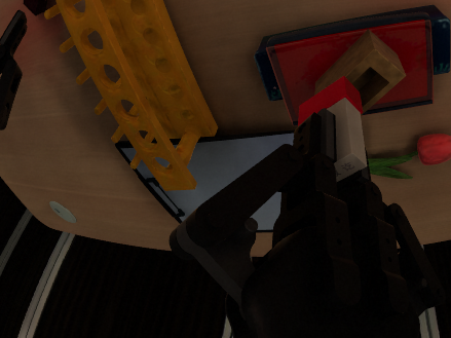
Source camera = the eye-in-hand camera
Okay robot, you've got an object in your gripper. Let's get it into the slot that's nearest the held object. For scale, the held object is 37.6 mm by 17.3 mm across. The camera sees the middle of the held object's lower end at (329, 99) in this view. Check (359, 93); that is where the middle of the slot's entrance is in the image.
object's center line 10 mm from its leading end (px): (329, 108)
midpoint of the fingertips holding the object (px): (331, 137)
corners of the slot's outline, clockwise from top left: (330, 103), (370, 66), (389, 82), (350, 117)
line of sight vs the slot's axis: 34.6°
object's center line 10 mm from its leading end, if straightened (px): (329, 108)
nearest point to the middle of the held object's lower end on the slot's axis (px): (361, 101)
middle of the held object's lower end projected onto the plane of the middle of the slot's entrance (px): (328, 90)

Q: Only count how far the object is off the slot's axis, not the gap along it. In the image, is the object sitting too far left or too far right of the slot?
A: Left

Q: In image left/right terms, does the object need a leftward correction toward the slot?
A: No

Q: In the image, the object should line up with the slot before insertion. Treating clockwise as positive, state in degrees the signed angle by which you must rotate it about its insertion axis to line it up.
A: -10.8°

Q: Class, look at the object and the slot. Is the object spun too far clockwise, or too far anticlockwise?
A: clockwise

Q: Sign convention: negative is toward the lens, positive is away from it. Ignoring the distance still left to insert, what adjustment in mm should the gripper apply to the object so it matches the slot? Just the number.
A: 5
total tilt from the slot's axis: 1.5°
